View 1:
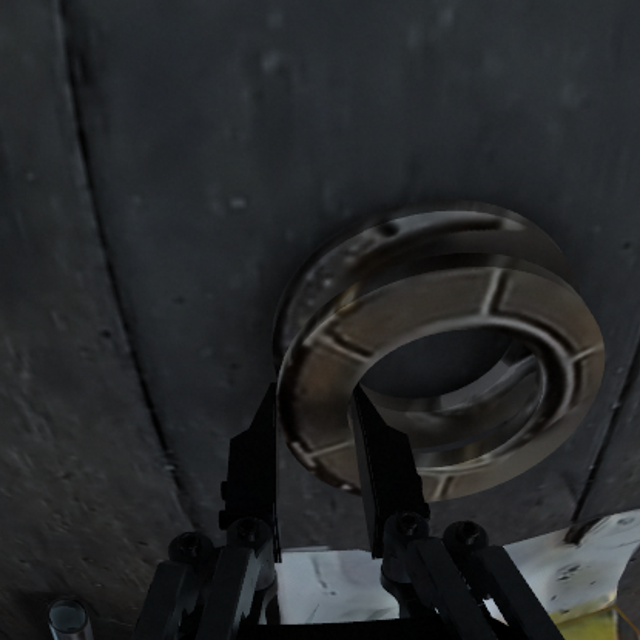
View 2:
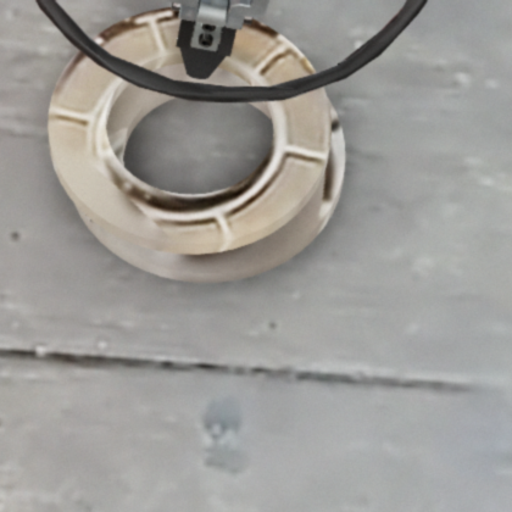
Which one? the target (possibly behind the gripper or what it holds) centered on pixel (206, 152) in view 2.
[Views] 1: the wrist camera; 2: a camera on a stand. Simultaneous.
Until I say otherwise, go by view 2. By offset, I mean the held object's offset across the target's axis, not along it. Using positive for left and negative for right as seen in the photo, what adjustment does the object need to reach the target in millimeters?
-5.8 mm

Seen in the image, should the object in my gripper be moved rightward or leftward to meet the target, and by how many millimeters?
Rightward, 5.8 mm

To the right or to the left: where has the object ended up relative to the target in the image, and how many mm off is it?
To the left, 5.8 mm
